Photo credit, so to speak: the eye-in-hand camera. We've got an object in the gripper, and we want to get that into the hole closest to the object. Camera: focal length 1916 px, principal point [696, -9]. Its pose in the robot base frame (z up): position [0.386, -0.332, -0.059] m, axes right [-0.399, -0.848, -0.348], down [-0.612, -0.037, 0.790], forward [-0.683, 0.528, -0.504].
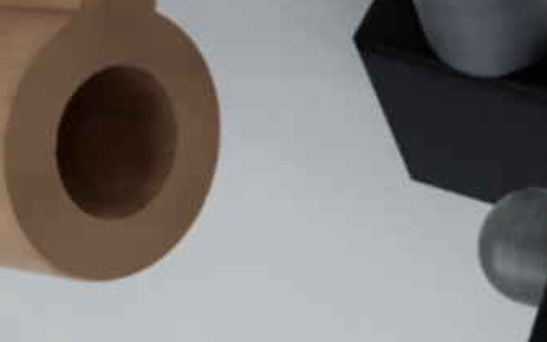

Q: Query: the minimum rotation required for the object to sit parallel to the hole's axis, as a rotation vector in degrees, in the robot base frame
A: [6, 0, 1]
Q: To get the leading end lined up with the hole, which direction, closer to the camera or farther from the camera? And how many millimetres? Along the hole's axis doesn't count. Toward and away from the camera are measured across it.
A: Farther, 0.3 mm
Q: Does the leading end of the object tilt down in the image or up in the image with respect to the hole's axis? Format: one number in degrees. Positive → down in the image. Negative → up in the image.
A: -5
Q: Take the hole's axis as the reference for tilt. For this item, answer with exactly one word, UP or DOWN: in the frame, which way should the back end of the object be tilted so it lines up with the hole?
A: UP
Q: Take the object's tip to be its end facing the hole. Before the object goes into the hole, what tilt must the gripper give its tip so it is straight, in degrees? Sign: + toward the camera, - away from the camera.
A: +2°
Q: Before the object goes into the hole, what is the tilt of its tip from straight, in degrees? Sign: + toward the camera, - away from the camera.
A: -2°
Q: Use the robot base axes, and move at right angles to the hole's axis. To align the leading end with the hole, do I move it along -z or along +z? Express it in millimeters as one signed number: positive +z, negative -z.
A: -2.8
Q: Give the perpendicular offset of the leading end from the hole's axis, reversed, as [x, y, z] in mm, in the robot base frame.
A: [1.2, 0.0, -2.8]
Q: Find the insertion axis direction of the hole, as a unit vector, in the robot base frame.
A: [0.00, 1.00, 0.00]
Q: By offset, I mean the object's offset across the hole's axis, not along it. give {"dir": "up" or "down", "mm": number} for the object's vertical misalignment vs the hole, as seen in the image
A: {"dir": "down", "mm": 3.0}
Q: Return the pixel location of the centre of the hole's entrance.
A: [118, 142]
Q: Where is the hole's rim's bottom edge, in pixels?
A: [106, 220]
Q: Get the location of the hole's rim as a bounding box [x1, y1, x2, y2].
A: [55, 65, 177, 219]
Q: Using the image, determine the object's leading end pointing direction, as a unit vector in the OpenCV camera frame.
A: [-0.82, -0.12, 0.57]
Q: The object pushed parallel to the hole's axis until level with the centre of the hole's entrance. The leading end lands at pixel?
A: [108, 185]
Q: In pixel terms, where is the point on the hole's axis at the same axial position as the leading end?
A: [501, 186]
